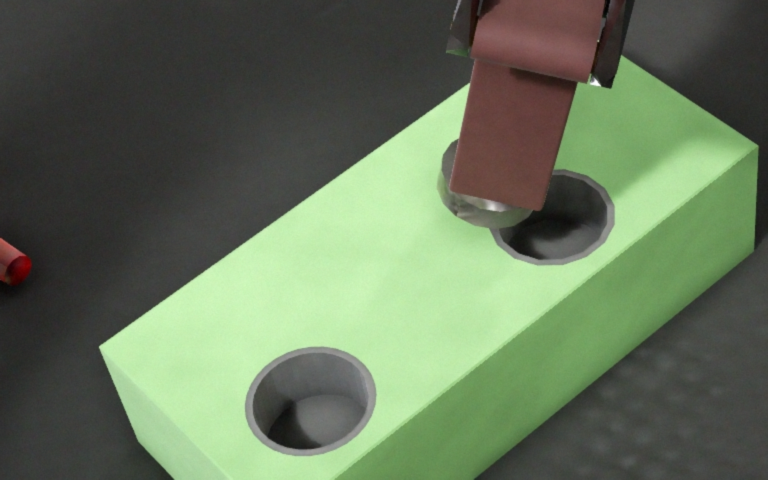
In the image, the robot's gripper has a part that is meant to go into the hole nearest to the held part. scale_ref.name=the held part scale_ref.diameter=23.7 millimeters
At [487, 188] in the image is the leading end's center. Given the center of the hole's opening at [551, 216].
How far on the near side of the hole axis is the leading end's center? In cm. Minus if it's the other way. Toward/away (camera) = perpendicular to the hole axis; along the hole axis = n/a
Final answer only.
-0.14

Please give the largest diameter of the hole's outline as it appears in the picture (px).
113 px

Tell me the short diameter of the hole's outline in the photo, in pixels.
84 px

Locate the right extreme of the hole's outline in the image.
[608, 210]

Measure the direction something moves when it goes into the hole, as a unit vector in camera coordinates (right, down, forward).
[0.13, 0.64, 0.76]

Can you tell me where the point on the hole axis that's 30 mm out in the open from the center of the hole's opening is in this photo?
[543, 128]

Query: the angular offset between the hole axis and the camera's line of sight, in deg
40.7°

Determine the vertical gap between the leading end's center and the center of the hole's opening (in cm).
1.08 cm

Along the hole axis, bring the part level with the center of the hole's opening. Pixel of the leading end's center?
[491, 218]
